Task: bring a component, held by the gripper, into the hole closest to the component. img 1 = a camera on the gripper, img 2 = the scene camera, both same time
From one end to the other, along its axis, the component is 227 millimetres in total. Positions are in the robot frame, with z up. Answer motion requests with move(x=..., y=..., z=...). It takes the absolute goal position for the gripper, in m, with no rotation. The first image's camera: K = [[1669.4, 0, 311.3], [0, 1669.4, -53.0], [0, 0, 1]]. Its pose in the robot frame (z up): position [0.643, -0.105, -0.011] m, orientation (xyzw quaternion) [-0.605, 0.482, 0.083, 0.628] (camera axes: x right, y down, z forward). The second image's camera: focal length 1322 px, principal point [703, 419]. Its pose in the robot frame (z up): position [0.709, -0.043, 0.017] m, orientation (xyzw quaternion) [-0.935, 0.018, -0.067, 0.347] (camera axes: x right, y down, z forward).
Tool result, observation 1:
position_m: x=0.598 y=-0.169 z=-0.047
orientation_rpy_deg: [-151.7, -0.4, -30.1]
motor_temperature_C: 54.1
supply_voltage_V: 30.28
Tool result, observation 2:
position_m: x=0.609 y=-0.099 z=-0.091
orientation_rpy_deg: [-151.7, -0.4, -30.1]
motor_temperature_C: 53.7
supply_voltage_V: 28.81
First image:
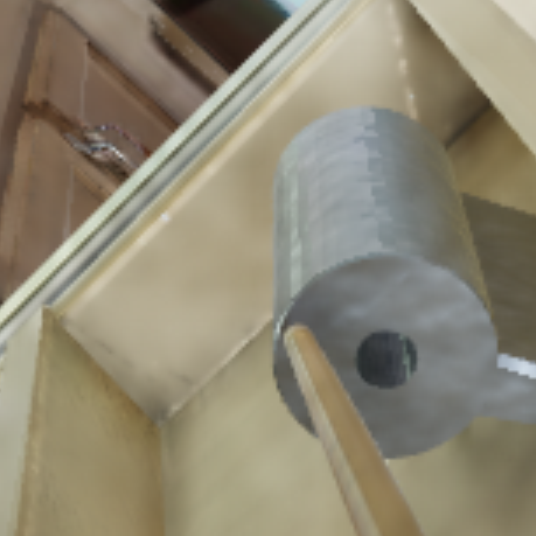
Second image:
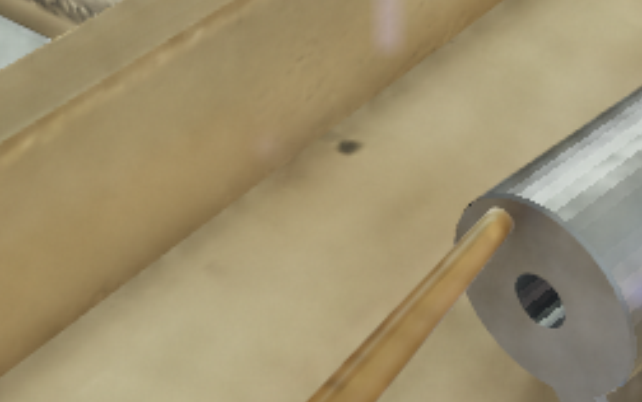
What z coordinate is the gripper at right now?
-0.091
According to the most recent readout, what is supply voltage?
28.81 V
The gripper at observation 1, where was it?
x=0.598 y=-0.169 z=-0.047
